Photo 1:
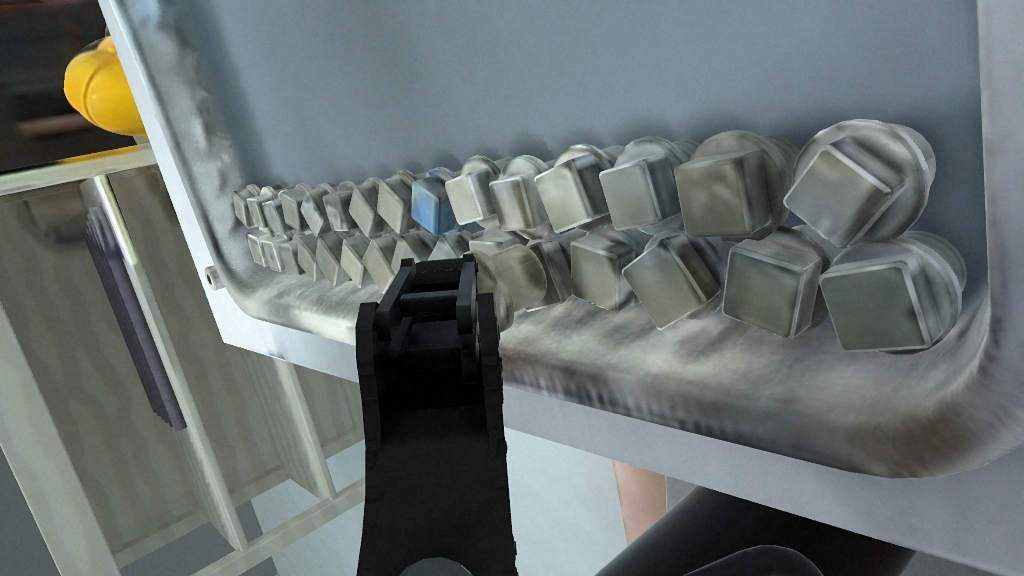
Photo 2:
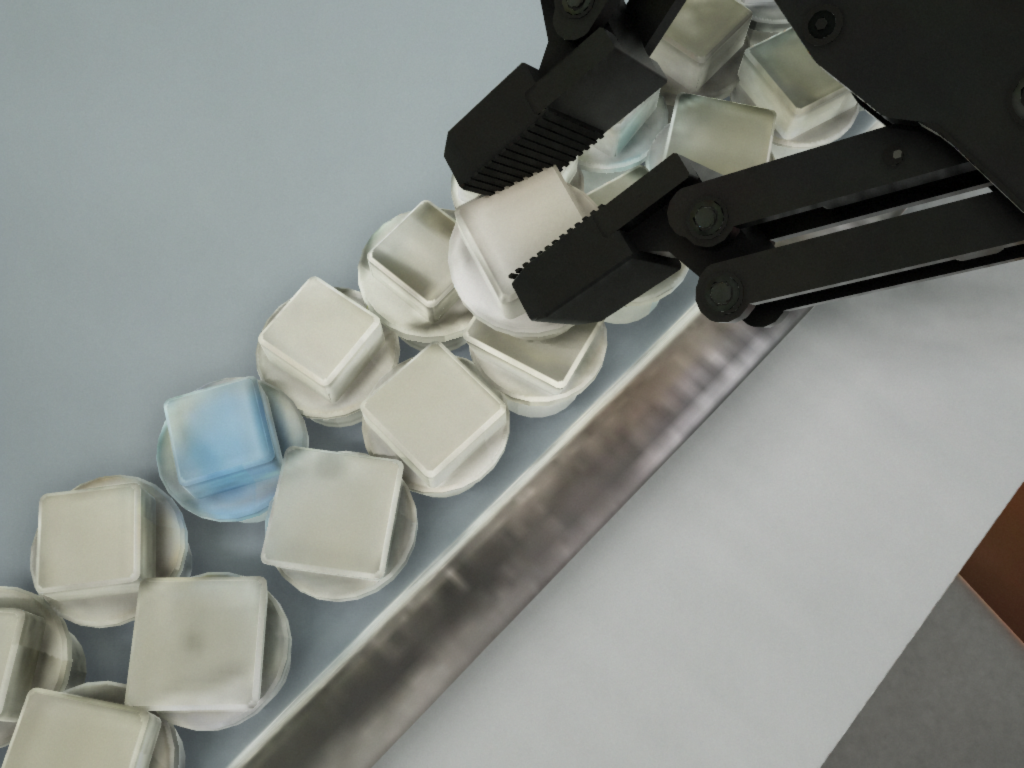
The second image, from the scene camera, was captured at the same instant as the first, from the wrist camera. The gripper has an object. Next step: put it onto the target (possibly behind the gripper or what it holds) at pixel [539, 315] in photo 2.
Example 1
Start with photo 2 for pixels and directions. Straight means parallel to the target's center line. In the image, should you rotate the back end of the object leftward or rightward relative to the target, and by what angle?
Rightward, 3°

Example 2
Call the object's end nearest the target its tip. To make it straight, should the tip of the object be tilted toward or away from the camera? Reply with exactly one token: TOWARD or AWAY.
TOWARD

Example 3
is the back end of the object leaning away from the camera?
no

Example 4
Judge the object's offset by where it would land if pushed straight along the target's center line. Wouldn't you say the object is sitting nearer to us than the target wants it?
No

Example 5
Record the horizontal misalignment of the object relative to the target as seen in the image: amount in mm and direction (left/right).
1 mm left

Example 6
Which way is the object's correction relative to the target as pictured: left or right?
Right
